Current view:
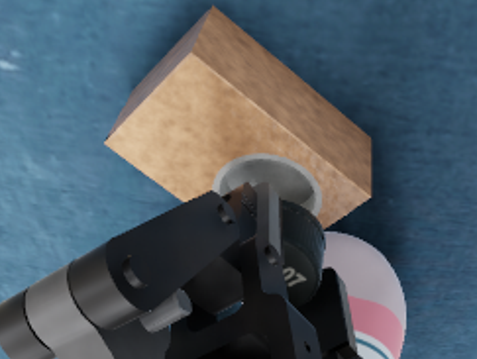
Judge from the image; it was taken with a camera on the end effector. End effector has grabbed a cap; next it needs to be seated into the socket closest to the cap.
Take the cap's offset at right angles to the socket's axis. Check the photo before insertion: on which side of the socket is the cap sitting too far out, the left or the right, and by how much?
The right, 6 mm

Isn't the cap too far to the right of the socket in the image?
Yes

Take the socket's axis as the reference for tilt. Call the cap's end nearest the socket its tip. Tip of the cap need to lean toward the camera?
Yes
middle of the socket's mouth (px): [266, 197]
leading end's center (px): [276, 239]
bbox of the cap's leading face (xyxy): [228, 198, 325, 276]
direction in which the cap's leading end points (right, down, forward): [0.15, -0.41, 0.90]
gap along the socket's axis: 20 mm
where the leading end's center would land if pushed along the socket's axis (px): [283, 197]
